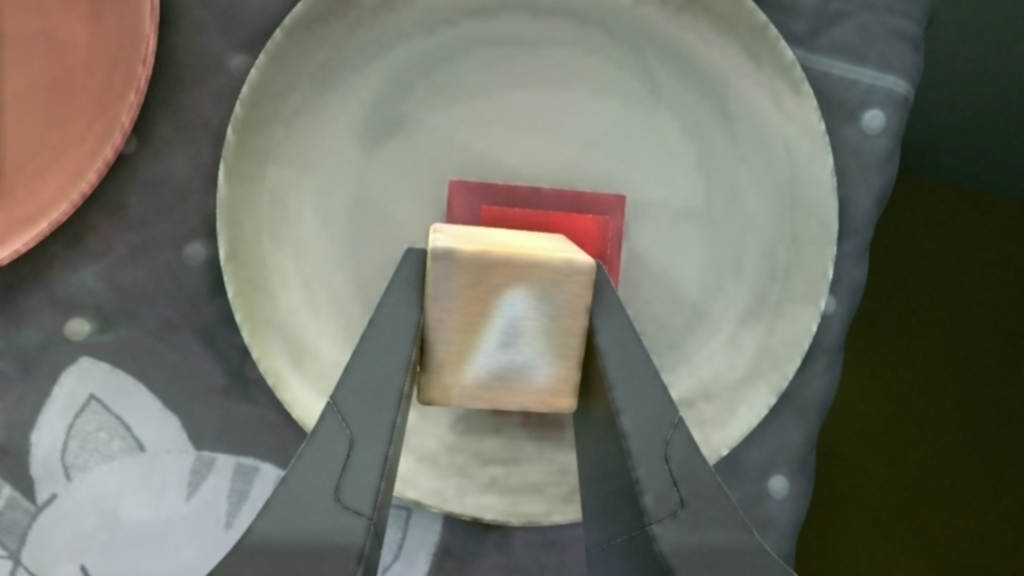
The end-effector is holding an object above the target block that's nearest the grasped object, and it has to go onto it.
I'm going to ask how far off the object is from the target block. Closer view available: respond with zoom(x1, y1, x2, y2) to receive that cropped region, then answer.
zoom(230, 10, 690, 470)
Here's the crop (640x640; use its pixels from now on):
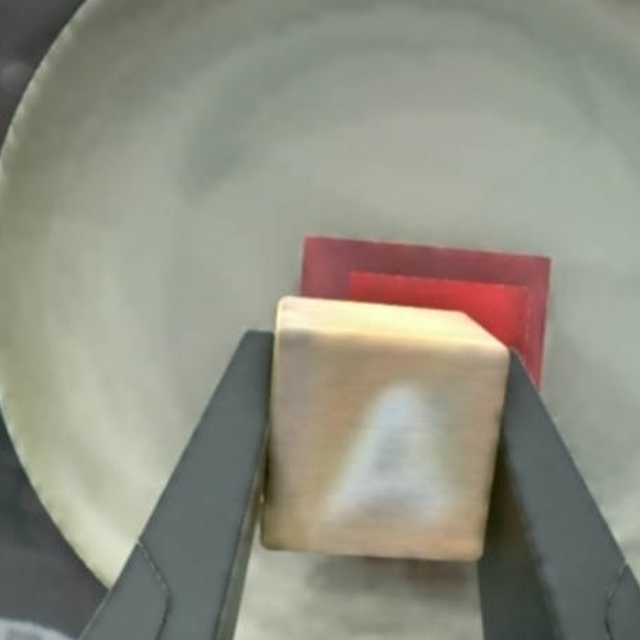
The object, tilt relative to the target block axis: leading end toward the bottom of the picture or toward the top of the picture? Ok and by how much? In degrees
12.0 degrees up
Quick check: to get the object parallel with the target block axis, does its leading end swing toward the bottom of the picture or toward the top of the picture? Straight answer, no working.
down
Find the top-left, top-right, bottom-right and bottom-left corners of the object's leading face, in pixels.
[279, 294], [467, 311], [444, 488], [264, 476]
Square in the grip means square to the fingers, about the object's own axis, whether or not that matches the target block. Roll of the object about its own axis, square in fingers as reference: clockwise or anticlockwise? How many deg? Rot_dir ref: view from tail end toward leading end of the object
0.9 degrees clockwise
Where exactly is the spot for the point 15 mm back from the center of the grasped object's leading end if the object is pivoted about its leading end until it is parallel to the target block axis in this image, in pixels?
[366, 399]
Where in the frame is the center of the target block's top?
[434, 369]
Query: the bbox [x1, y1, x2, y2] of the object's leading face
[264, 294, 467, 488]
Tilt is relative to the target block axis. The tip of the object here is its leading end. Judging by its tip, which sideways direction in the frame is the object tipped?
Left
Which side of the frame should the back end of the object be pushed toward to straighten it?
Left
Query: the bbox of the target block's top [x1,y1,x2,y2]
[335, 270, 532, 467]
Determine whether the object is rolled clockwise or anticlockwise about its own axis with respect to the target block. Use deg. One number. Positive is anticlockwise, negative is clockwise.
-0.5
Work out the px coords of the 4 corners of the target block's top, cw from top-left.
[350, 270], [532, 286], [516, 467], [335, 453]
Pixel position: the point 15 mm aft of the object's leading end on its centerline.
[374, 421]
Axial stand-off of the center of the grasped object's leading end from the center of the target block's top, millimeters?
Unclear from nearly end-on: about 0 to 11 mm. A side view would help.
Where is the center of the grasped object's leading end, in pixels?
[365, 395]
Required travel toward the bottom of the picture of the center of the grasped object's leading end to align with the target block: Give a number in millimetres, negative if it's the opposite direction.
-4
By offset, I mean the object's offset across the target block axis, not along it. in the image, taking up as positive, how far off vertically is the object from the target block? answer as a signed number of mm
-4 mm
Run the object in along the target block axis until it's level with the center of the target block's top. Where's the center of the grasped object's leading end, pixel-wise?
[364, 393]
